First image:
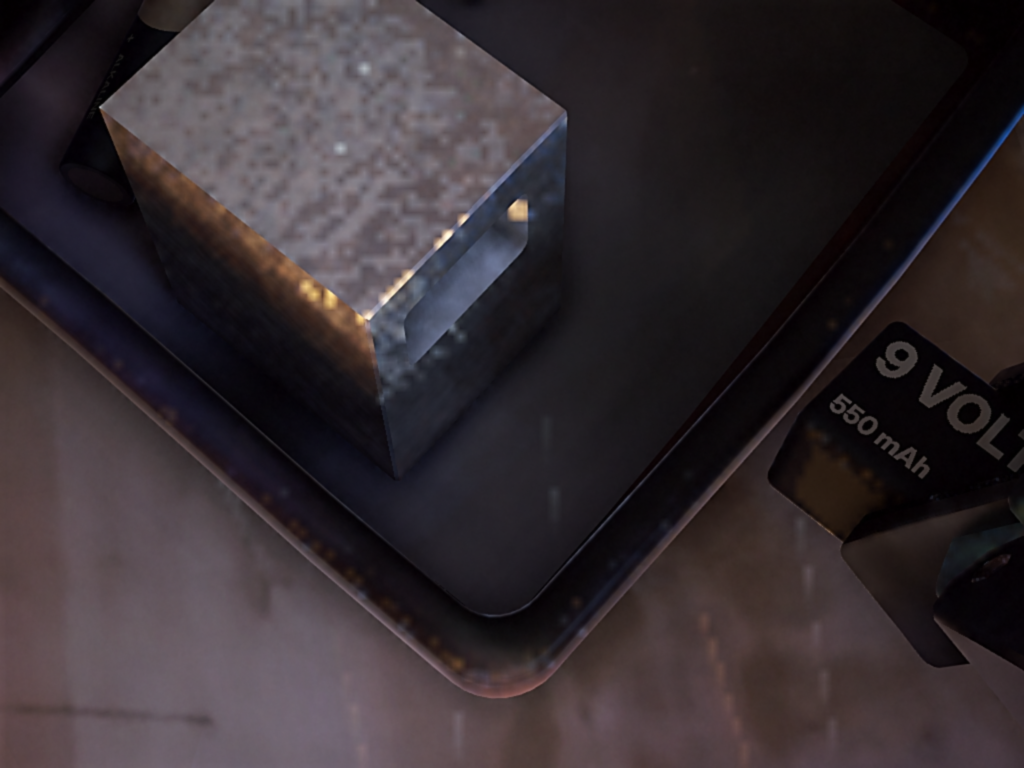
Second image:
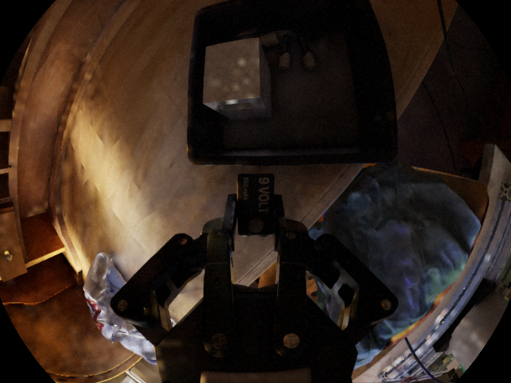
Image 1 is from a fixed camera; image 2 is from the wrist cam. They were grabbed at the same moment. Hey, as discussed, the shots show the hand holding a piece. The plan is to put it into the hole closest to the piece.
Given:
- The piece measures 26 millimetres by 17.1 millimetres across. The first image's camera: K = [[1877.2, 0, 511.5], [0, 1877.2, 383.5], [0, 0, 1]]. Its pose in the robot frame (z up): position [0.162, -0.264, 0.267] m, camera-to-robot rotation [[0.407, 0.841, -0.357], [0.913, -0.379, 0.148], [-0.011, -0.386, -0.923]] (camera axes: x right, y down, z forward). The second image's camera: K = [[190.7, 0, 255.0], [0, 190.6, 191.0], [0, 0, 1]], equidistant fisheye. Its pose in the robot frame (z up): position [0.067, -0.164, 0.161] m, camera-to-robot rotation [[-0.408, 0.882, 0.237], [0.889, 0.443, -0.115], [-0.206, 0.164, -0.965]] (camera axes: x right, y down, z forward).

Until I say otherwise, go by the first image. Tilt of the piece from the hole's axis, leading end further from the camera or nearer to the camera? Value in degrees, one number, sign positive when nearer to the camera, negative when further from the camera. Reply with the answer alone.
-1
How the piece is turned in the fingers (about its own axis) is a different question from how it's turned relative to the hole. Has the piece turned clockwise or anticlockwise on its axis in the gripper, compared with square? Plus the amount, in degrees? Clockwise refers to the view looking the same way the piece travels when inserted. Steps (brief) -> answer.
Across its leading end, its midline runs from [776, 448] to [878, 348]
Square in the fingers, that would run from [773, 453] to [880, 342]
So it's rolled about 6° clockwise
Answer: 6 degrees clockwise
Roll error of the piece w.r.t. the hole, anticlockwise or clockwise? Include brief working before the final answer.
Across its leading end, its midline runs from [776, 448] to [878, 348]
Matched to the hole, that would run from [770, 462] to [885, 333]
So it's rolled about 18° clockwise
Answer: Clockwise
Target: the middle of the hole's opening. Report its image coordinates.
[467, 280]
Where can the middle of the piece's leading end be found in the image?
[828, 397]
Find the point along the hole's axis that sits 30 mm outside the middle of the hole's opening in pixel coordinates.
[625, 402]
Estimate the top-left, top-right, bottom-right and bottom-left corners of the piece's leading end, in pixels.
[794, 412], [898, 311], [859, 382], [758, 482]
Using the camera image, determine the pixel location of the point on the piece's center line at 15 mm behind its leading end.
[916, 463]
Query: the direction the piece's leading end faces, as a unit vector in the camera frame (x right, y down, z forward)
[-0.75, -0.60, 0.28]
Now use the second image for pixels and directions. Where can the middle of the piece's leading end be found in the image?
[255, 173]
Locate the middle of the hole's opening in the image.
[235, 106]
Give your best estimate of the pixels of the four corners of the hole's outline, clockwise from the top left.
[215, 105], [250, 102], [255, 108], [224, 111]
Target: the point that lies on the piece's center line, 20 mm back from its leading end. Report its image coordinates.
[255, 200]
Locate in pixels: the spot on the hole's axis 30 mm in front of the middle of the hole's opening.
[236, 143]
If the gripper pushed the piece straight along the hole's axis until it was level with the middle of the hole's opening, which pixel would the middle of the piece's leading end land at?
[254, 102]
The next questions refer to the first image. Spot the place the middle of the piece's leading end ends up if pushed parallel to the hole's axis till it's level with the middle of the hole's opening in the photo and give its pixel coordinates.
[540, 181]
